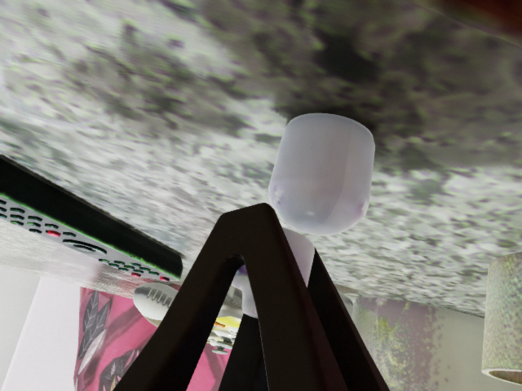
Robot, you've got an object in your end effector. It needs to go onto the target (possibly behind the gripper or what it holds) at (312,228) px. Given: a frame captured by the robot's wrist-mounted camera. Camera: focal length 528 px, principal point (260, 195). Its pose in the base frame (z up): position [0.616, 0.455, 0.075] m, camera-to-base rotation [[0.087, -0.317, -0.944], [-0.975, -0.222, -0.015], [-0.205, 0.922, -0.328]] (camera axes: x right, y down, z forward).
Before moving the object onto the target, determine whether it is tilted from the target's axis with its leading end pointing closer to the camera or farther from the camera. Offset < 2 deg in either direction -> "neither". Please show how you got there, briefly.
If it were straight, the object would be seen about 75° from end-on
It's seen about 70° from end-on
Its back end leans 75 - 70 = 5° closer to the camera, so its leading end points farther from the camera
Answer: Farther

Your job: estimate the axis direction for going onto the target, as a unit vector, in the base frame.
[0.00, 0.00, -1.00]

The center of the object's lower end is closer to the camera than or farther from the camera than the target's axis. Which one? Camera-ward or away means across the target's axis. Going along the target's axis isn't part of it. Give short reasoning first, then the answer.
Leading end at (273, 239), target at (312, 228)
Gap along the axis ≈ 7.9 mm
Pushed straight on, it lands at (279, 211)
Its miss has a component of 9.9 px closer to the camera
Scale that way ≈ 1.06 px/mm
Offset = 9.9 / 1.06 = 9.3 mm
Answer: Closer

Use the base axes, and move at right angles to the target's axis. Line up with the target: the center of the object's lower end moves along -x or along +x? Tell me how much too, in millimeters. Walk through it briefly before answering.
Move right ≈ 10.0 mm, along [0.09, -1.00, 0.00]
Move farther from the camera ≈ 9.3 mm, along [-1.00, -0.09, 0.00]
x: 10.0 × 0.09 + 9.3 × -1.0 = -8.4 mm
Answer: 8.4 mm -x

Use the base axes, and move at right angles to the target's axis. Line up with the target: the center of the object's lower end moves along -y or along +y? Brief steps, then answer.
Move right ≈ 10.0 mm, along [0.09, -1.00, 0.00]
Move farther from the camera ≈ 9.3 mm, along [-1.00, -0.09, 0.00]
y: 10.0 × -1.0 + 9.3 × -0.09 = -10.8 mm
Answer: -y

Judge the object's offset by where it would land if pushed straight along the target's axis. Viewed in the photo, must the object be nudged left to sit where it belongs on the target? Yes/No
No

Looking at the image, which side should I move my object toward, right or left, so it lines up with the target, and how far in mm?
Right, 10.0 mm

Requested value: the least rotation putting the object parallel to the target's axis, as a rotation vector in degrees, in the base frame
[0, -5, 0]

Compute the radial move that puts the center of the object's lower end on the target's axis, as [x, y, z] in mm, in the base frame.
[-8.3, -10.8, 0.0]
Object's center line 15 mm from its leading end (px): (262, 293)
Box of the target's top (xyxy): [283, 217, 341, 237]
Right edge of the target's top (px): (341, 234)
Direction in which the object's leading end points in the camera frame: [0.20, -0.89, 0.41]
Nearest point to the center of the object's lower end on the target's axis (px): (307, 254)
